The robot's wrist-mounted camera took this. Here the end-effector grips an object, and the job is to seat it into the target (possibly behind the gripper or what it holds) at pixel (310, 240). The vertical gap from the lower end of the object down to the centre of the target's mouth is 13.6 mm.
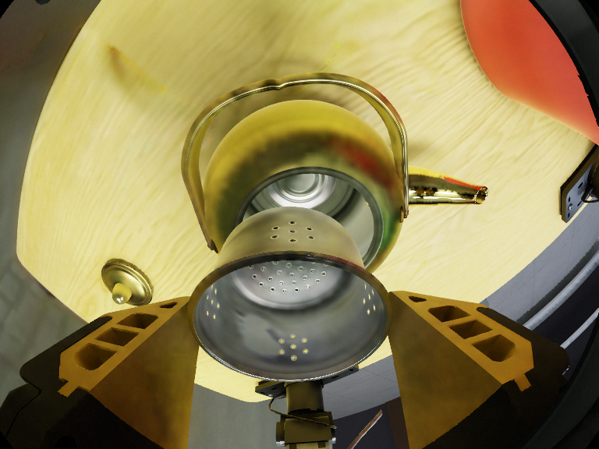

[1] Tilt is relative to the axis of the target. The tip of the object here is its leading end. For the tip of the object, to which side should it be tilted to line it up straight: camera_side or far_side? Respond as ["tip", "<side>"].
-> ["tip", "camera_side"]

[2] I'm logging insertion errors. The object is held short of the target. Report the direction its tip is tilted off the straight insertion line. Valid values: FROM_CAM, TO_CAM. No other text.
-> FROM_CAM

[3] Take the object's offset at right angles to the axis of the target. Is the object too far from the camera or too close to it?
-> Too far from the camera, by 3.4 mm.

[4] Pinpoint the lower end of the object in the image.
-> (289, 264)

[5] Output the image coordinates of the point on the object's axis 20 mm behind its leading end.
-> (290, 293)

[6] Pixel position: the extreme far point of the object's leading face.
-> (295, 306)

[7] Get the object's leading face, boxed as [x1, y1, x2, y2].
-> [227, 207, 351, 306]

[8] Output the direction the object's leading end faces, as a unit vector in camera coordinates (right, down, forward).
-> [-0.05, -0.48, 0.88]

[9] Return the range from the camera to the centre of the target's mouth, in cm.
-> 12.9 cm

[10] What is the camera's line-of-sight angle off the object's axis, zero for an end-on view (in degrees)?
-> 37.7

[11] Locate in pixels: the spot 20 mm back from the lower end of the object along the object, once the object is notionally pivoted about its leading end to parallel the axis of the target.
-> (290, 295)

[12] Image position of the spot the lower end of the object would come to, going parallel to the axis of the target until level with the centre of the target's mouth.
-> (289, 247)

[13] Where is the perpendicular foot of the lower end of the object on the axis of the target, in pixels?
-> (312, 257)
